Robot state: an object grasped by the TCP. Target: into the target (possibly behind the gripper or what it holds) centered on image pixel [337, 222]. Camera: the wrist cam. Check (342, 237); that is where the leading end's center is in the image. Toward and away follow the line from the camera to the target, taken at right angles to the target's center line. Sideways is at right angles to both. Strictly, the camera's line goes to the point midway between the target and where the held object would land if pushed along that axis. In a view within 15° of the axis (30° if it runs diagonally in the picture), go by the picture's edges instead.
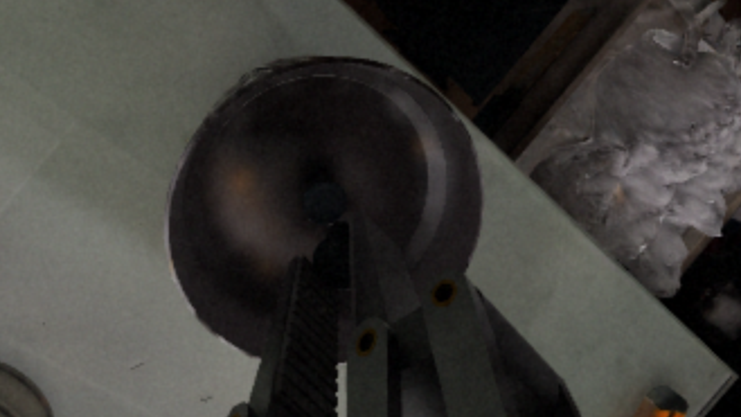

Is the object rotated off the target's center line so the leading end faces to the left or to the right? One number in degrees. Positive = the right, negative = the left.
15
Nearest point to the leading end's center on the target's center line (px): (344, 237)
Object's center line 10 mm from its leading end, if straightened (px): (348, 250)
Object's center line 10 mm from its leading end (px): (343, 252)
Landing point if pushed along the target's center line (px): (335, 222)
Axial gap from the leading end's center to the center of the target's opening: 13.0 mm
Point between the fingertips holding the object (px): (343, 260)
